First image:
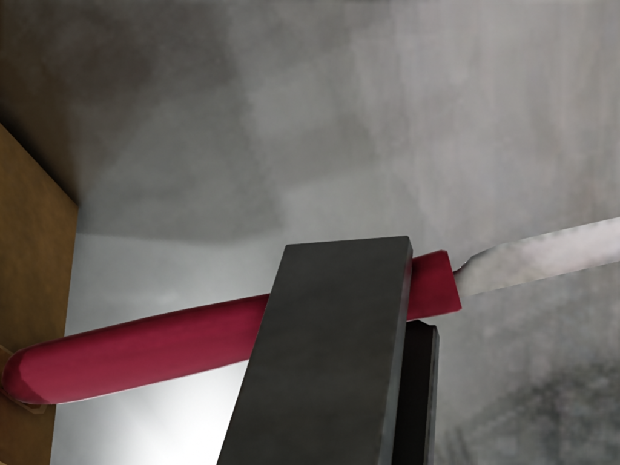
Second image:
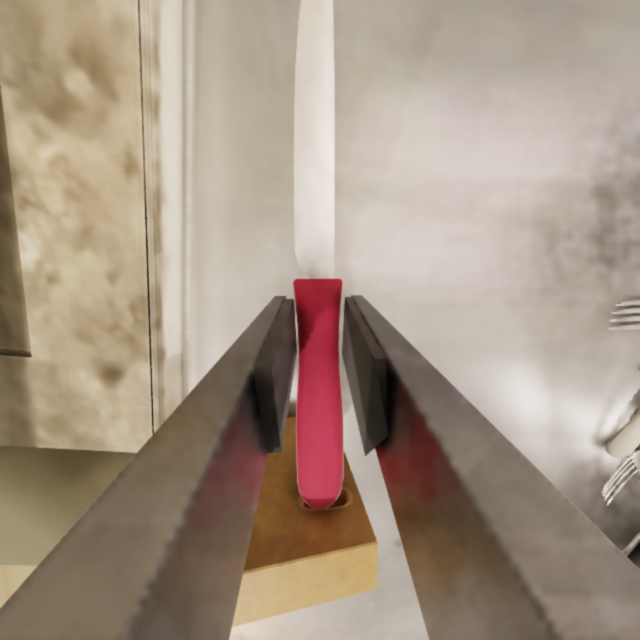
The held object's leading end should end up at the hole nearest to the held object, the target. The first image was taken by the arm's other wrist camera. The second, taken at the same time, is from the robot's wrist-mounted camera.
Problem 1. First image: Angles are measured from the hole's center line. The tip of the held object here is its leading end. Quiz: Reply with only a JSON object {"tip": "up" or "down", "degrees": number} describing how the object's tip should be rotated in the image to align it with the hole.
{"tip": "down", "degrees": 2}
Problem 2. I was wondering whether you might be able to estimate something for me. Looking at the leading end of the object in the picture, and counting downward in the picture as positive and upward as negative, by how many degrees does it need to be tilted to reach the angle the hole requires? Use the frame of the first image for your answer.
+2°
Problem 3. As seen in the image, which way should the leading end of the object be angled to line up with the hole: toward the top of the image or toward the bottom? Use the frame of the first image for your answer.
bottom
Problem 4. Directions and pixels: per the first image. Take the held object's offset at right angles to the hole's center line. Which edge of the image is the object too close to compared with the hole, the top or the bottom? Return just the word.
bottom
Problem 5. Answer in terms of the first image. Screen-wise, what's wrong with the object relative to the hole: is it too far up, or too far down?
It's too far down on the screen.
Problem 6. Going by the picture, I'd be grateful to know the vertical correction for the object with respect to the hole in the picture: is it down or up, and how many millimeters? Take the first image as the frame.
Up, 1.1 mm
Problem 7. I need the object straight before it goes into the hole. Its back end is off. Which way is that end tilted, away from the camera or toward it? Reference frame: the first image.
Toward the camera.
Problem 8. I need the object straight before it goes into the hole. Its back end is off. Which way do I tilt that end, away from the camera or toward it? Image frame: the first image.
Away from the camera.
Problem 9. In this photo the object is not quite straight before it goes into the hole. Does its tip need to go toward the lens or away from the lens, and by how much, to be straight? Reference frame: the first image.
Toward the lens, 2°
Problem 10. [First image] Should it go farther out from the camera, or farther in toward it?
Farther out from the camera, 4.2 mm.
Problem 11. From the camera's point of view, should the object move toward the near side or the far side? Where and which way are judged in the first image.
Toward the far side.
